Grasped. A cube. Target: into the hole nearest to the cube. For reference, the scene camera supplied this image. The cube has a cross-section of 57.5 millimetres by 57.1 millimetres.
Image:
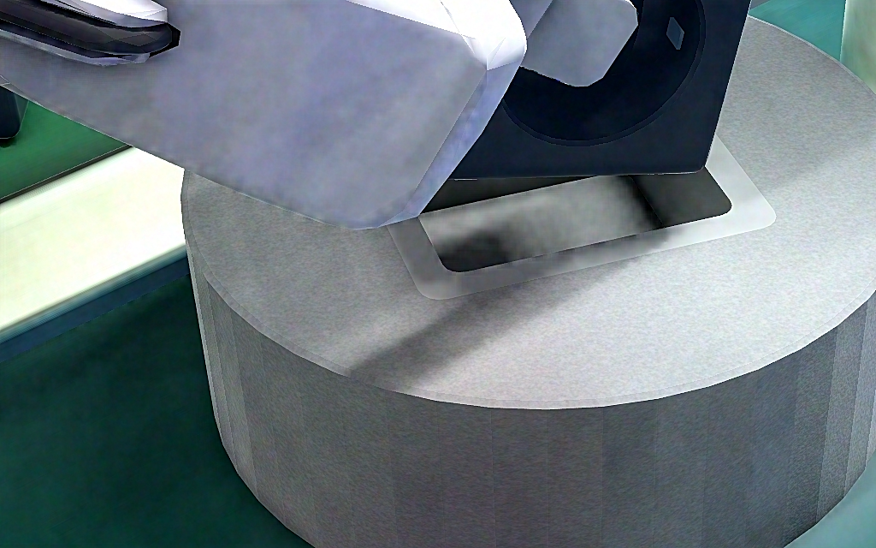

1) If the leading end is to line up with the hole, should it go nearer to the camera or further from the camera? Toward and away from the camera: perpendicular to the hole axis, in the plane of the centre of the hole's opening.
Further
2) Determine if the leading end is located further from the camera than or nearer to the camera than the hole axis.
Nearer
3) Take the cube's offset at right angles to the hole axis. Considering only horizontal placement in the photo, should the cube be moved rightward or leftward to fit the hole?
It should be moved rightward.
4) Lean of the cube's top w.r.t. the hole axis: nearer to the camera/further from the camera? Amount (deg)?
Further, 2.3°
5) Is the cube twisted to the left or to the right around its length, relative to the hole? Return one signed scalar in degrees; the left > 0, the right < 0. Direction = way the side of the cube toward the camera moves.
1.6
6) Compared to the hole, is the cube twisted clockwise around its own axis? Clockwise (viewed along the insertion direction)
Yes
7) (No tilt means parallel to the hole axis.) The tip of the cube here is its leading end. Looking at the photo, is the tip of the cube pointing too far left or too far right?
It's pointing too far left.
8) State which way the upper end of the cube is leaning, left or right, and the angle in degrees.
Right, 10.8 degrees
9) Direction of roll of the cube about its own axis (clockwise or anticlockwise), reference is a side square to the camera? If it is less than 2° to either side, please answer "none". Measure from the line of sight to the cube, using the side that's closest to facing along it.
Anticlockwise
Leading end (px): (526, 106)
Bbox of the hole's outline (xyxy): [366, 61, 738, 276]
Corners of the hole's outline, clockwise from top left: (366, 114), (628, 61), (738, 211), (446, 276)
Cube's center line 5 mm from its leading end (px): (530, 85)
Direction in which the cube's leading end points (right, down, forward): [-0.14, 0.80, 0.58]
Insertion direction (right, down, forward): [0.05, 0.79, 0.62]
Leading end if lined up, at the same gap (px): (543, 95)
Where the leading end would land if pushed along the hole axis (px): (527, 172)
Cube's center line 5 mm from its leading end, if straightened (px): (526, 85)
